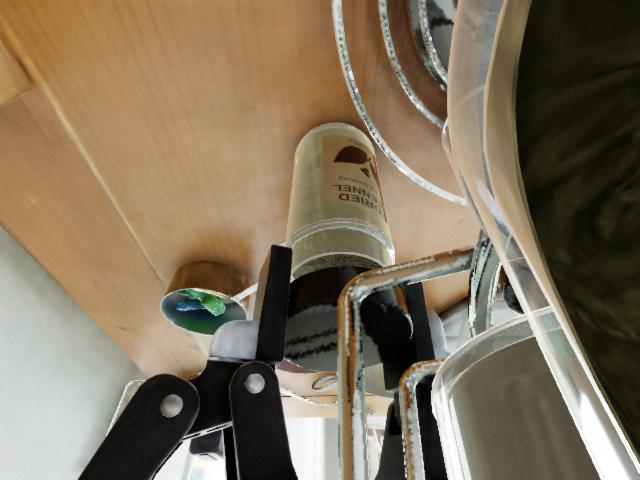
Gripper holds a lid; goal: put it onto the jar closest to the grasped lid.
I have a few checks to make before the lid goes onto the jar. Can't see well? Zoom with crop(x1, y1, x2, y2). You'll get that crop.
crop(240, 180, 460, 400)
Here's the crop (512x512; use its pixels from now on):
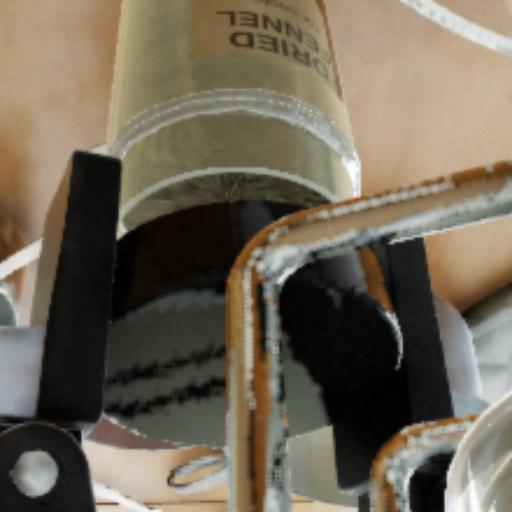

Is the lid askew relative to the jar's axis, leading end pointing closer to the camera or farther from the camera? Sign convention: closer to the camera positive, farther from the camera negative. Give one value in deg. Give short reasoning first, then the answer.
Leading end at (232, 300)
10 mm back along its center line: (239, 359)
If it were straight, that would be at (234, 360)
The difference has a component of 0.8 px closer to the camera
At about 3.66 px/mm, that's 0.8 / 3.66 = 0.2 mm
Its back end leans asin(0.2 / 10) = 1° that way, so its leading end points farther from the camera
=> -1

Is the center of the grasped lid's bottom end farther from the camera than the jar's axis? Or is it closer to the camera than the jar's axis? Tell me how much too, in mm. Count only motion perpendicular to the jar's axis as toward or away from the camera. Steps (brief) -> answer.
Leading end at (232, 300), jar at (232, 254)
Gap along the axis ≈ 8.3 mm
Pushed straight on, it lands at (230, 255)
Its miss has a component of 1.1 px farther from the camera
Scale that way ≈ 3.87 px/mm
Offset = 1.1 / 3.87 = 0.3 mm
=> 0.3 mm farther

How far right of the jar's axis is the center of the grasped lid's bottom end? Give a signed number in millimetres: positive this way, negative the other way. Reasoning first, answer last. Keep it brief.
Leading end at (232, 300), jar at (232, 254)
Gap along the axis ≈ 8.3 mm
Pushed straight on, it lands at (230, 255)
Its miss has a component of 1.7 px left
Scale that way ≈ 6.38 px/mm
Offset = 1.7 / 6.38 = 0.3 mm
=> -0.3
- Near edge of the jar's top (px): (229, 165)
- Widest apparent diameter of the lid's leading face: 304 px
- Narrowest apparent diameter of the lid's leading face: 178 px
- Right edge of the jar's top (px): (363, 250)
